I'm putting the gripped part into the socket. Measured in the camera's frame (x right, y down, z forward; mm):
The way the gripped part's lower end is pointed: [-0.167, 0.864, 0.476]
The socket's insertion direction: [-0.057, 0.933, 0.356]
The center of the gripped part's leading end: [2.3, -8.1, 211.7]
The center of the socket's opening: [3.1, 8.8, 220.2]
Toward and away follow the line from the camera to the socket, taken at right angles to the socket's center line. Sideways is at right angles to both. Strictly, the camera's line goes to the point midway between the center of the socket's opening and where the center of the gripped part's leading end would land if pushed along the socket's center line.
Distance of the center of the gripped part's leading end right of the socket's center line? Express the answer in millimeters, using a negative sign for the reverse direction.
-1.7

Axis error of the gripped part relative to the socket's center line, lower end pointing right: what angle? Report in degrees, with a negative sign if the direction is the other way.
-7

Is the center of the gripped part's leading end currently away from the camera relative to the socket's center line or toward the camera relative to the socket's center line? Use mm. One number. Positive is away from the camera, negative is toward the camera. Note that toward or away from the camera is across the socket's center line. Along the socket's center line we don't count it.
-2.0

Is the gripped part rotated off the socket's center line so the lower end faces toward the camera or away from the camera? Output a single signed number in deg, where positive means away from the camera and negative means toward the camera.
+8
